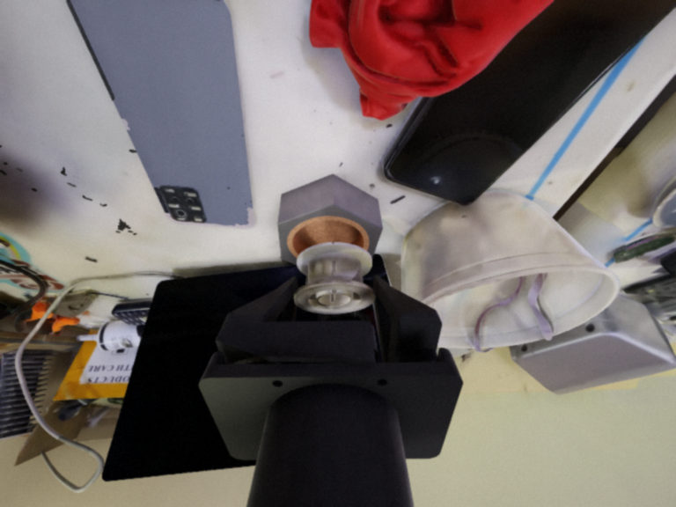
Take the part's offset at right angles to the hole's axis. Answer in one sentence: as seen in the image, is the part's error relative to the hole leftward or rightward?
Its error is rightward.
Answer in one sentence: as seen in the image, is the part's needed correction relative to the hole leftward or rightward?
Its needed correction is leftward.
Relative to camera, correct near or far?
Far
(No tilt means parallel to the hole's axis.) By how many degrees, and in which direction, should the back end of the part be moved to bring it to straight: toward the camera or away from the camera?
4.9°, toward the camera
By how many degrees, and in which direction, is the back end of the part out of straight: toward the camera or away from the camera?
4.9°, away from the camera
